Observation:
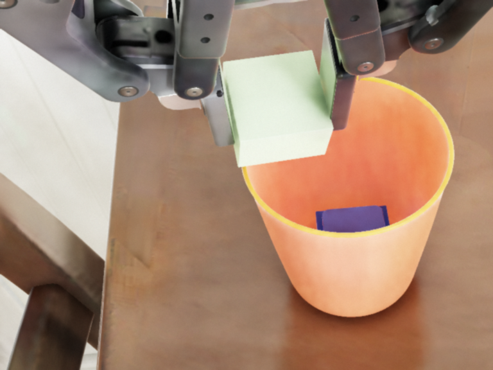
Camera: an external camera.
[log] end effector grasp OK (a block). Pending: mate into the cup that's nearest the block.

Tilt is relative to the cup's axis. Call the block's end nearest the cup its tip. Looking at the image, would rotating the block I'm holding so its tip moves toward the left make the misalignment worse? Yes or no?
Yes
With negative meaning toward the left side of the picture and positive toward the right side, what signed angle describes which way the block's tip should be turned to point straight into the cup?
+10°
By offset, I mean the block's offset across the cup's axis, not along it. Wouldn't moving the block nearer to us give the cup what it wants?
Yes
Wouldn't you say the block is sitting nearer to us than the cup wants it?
No
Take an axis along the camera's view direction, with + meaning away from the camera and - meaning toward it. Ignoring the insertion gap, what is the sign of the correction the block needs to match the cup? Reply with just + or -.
-
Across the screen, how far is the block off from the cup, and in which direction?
24.8 mm to the left
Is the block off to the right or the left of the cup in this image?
The left
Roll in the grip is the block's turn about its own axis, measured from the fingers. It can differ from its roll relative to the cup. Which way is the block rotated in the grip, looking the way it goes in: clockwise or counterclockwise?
counterclockwise
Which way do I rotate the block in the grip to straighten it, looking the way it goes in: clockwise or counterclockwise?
clockwise
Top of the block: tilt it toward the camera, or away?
Away
